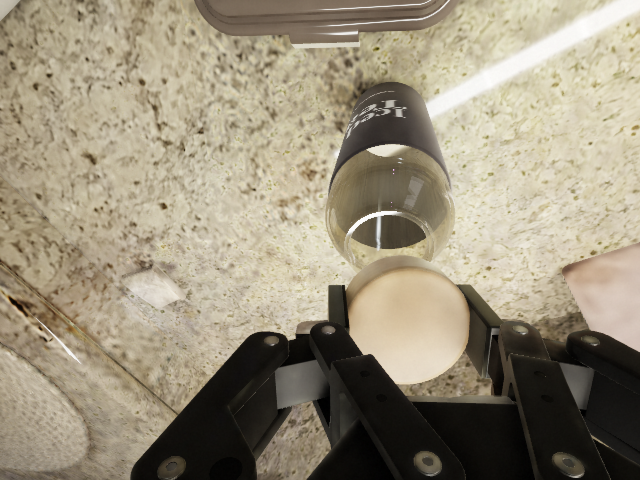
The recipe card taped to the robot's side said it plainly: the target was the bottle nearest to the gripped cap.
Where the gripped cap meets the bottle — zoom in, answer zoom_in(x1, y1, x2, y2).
zoom_in(260, 120, 540, 400)
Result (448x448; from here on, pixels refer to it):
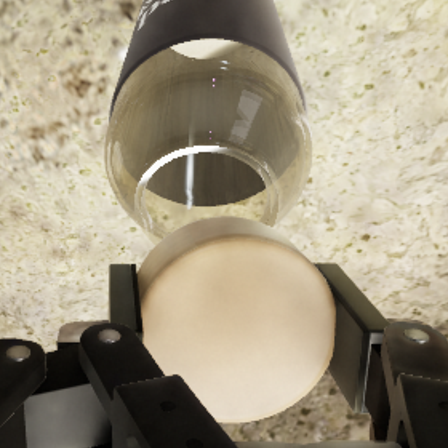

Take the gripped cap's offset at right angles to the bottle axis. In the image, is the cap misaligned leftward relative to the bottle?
No

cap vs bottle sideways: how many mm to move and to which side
4.1 mm, left

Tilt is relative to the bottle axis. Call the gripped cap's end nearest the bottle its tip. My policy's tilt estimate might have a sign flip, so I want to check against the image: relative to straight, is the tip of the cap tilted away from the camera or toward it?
The tip is tilted away from the camera.

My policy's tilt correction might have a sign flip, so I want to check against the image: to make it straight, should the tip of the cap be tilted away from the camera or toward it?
The tip should be tilted toward the camera.

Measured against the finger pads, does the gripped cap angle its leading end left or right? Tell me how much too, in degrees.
0°

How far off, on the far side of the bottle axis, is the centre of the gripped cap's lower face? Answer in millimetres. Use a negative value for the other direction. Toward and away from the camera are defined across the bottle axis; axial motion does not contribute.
+18.3

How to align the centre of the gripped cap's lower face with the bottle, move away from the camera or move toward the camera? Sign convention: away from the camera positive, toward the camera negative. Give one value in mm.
-18.3

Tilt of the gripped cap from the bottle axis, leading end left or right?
left

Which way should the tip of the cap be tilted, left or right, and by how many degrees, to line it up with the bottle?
Right, 9 degrees
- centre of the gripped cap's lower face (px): (220, 301)
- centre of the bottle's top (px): (204, 207)
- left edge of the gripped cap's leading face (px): (130, 305)
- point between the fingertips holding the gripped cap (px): (217, 291)
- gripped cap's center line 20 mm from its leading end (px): (235, 333)
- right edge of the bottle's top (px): (279, 207)
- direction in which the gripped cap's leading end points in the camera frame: [0.02, -0.22, 0.97]
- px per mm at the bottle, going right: 3.5
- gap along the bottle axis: 19.1 mm
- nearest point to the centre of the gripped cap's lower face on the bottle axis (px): (204, 248)
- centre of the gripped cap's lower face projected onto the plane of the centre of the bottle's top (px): (219, 257)
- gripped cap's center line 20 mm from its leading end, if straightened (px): (222, 356)
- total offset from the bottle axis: 18.7 mm
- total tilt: 22°
